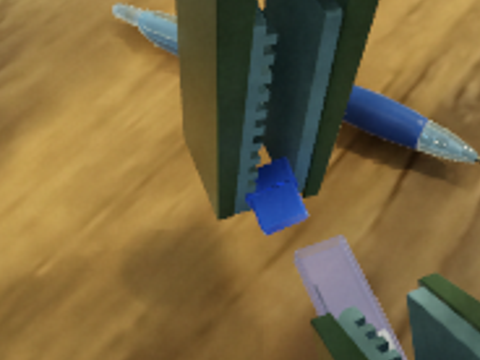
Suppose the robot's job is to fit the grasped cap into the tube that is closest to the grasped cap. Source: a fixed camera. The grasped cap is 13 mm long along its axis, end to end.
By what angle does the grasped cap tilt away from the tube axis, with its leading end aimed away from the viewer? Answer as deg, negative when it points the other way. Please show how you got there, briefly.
Leading end at (285, 224)
10 mm back along its center line: (267, 181)
If it were straight, that would be at (267, 185)
The difference has a component of 2.8 px toward the viewer
At about 2.86 px/mm, that's 2.8 / 2.86 = 1.0 mm
Its tail end leans asin(1.0 / 10) = 6° that way, so its leading end points away from the viewer
Final answer: 6
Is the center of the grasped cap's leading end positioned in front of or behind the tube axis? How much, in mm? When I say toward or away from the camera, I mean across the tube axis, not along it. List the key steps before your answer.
Leading end at (285, 224), tube at (318, 248)
Gap along the axis ≈ 3.3 mm
Pushed straight in, it lands at (292, 238)
Its miss has a component of 20.7 px toward the viewer
Scale that way ≈ 2.44 px/mm
Offset = 20.7 / 2.44 = 8.5 mm
Final answer: 8.5 mm in front
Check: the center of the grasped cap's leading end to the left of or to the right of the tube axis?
left
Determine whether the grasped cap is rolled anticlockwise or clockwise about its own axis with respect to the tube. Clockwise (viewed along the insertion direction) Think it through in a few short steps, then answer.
Across its leading end, its midline runs from (263, 234) to (308, 214)
Matched to the tube, that would run from (262, 231) to (308, 216)
So it's rolled about 13° clockwise
Final answer: clockwise
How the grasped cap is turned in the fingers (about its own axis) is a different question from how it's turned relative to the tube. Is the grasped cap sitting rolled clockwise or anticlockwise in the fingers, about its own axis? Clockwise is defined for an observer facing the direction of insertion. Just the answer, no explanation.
clockwise
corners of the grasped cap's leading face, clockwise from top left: (261, 230), (306, 210), (309, 218), (265, 237)
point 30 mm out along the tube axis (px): (265, 141)
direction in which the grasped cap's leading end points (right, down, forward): [0.32, 0.78, -0.53]
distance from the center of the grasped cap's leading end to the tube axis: 9.2 mm
